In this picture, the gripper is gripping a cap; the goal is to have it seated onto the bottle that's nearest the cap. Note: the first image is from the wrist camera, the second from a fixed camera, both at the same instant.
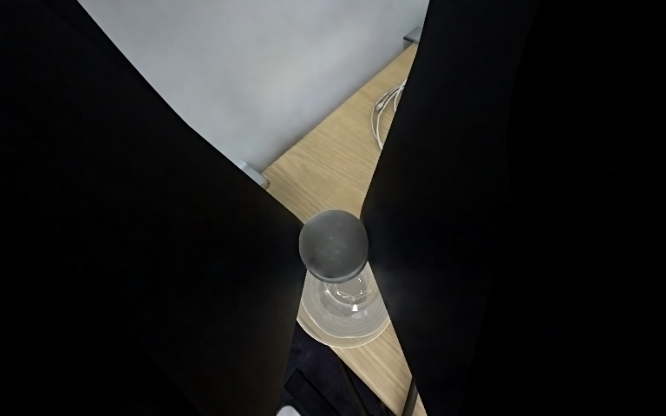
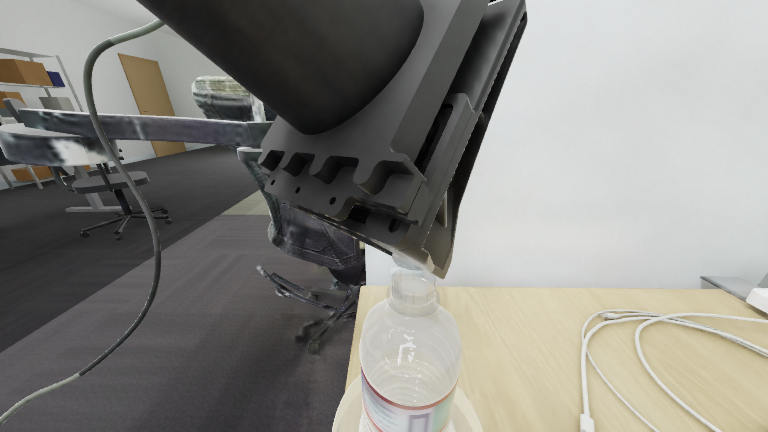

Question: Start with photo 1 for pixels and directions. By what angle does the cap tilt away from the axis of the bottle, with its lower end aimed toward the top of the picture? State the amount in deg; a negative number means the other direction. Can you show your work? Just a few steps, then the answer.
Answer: Lower end at (335, 248)
10 mm back along its center line: (333, 241)
If it were straight, that would be at (334, 242)
The difference has a component of 0.1 px toward the top of the picture
At about 2.58 px/mm, that's 0.1 / 2.58 = 0.0 mm
Its top leans asin(0.0 / 10) = 0° that way
=> 0

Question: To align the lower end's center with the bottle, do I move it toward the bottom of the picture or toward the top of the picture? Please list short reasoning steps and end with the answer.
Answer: Lower end at (335, 248), bottle at (352, 273)
Gap along the axis ≈ 6.5 mm
Pushed straight on, it lands at (335, 251)
Its miss has a component of 22.1 px toward the top of the picture
Scale that way ≈ 2.29 px/mm
Offset = 22.1 / 2.29 = 9.7 mm
=> Down

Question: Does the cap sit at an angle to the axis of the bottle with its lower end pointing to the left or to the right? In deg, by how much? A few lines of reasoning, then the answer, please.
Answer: Lower end at (335, 248)
10 mm back along its center line: (333, 241)
If it were straight, that would be at (334, 242)
The difference has a component of 1.8 px to the left
At about 2.62 px/mm, that's 1.8 / 2.62 = 0.7 mm
Its top leans asin(0.7 / 10) = 4° that way, so its lower end points to the right
=> 4 degrees right
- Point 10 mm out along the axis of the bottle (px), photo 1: (354, 270)
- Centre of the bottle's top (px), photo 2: (414, 279)
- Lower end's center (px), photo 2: (416, 257)
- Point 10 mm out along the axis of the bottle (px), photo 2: (415, 264)
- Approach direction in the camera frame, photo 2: [0.00, 0.91, 0.40]
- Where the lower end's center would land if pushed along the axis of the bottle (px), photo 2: (416, 266)

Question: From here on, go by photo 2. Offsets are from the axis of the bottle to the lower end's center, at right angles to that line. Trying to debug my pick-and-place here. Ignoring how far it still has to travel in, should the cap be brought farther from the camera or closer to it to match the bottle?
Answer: Closer

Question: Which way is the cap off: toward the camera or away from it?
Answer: Away from the camera, 12.2 mm.
